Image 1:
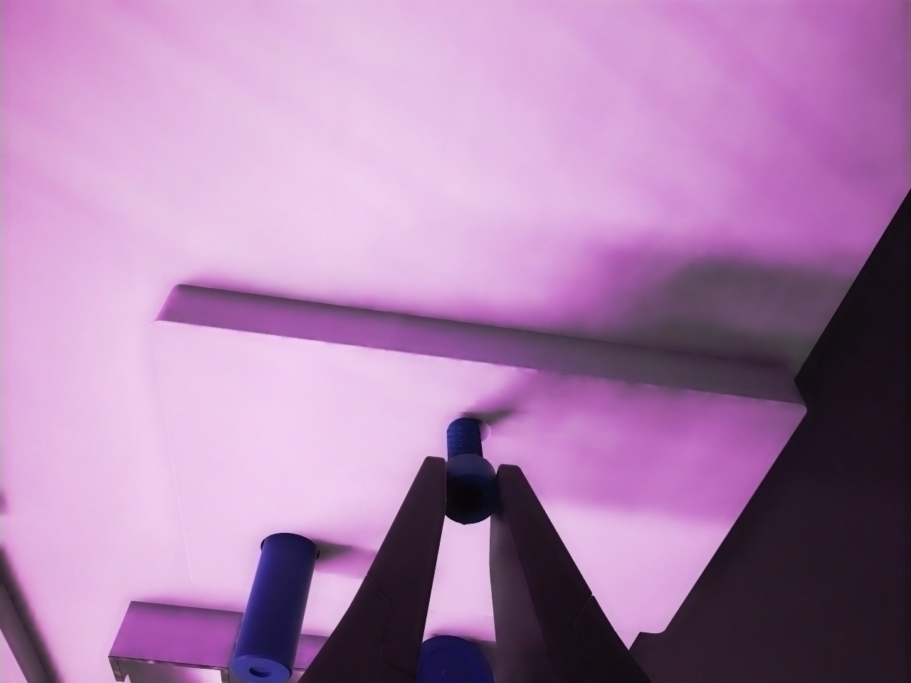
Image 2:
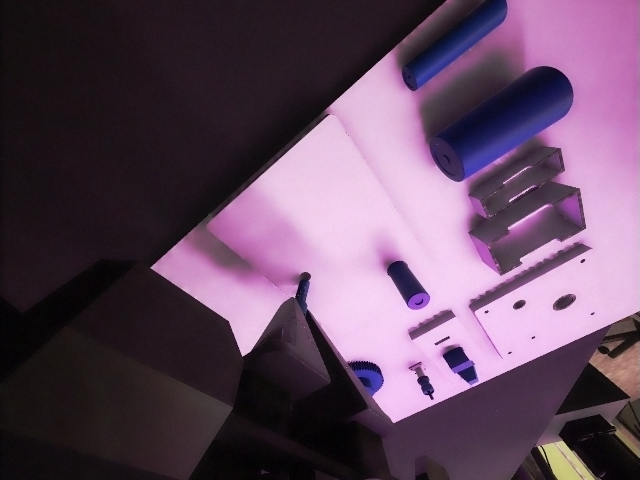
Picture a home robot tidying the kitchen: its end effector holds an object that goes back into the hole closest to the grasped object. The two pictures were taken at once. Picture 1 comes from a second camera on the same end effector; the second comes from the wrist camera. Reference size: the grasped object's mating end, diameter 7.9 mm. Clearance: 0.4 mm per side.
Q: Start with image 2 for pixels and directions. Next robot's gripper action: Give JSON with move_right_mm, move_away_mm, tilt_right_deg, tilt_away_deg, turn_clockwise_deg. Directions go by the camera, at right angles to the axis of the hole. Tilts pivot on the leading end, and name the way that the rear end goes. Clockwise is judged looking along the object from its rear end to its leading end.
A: {"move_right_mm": 0.5, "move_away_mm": -3.4, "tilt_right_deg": 14, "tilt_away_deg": -10, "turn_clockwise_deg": 0}
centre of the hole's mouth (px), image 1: [471, 431]
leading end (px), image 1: [463, 431]
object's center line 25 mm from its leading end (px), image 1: [468, 491]
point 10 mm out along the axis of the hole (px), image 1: [471, 463]
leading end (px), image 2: [304, 282]
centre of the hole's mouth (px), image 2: [305, 276]
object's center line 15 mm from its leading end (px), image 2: [300, 298]
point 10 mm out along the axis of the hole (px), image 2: [305, 285]
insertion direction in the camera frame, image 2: [-0.10, -0.48, 0.87]
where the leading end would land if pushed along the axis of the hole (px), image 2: [304, 280]
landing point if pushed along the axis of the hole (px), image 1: [463, 423]
